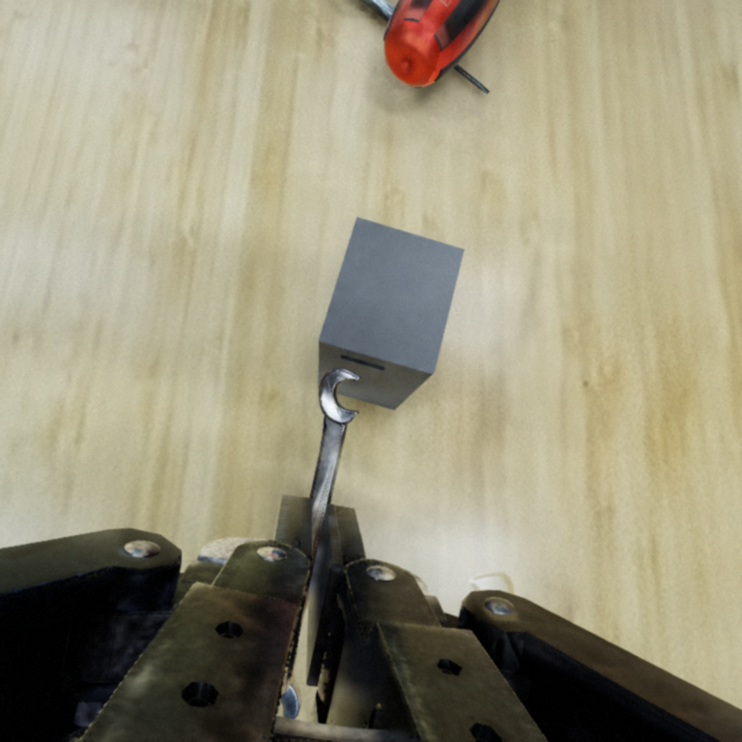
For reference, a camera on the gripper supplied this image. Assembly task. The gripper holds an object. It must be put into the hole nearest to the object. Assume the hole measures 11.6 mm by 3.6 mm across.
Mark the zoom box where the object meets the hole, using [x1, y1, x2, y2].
[220, 280, 450, 510]
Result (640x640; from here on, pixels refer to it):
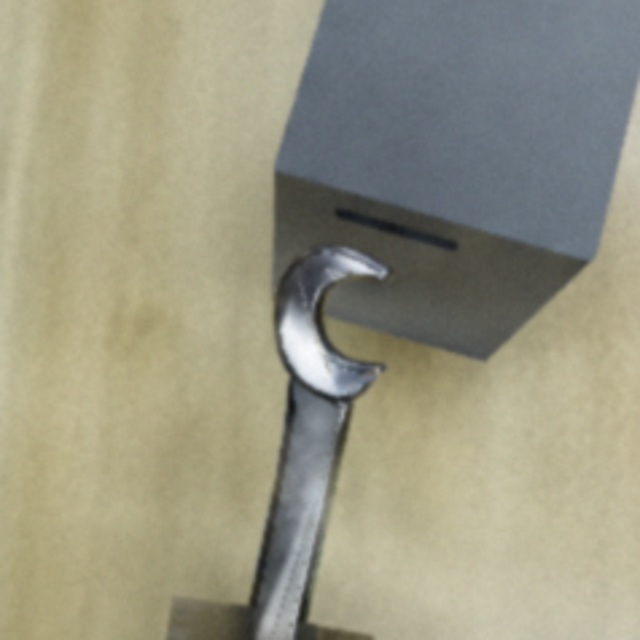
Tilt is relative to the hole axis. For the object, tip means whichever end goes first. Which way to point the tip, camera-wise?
Away from the camera.
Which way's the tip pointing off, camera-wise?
Toward the camera.
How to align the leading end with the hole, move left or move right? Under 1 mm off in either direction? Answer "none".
right
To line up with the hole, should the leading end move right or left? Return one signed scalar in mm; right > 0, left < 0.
3.4
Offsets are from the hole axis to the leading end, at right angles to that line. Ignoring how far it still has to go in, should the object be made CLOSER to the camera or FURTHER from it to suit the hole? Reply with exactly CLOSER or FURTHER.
FURTHER
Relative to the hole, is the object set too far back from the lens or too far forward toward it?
Too far forward toward the lens, 3.4 mm.
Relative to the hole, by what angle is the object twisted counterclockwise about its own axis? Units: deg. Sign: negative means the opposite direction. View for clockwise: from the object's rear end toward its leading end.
9
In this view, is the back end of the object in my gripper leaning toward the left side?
No
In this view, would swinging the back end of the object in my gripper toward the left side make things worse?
No
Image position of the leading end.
(351, 246)
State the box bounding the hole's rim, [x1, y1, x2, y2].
[334, 208, 459, 250]
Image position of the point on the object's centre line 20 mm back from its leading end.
(303, 472)
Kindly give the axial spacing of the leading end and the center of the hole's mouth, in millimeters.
3.5
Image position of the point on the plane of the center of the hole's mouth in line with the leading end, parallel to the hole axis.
(362, 209)
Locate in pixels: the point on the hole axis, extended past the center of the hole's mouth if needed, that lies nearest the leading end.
(386, 266)
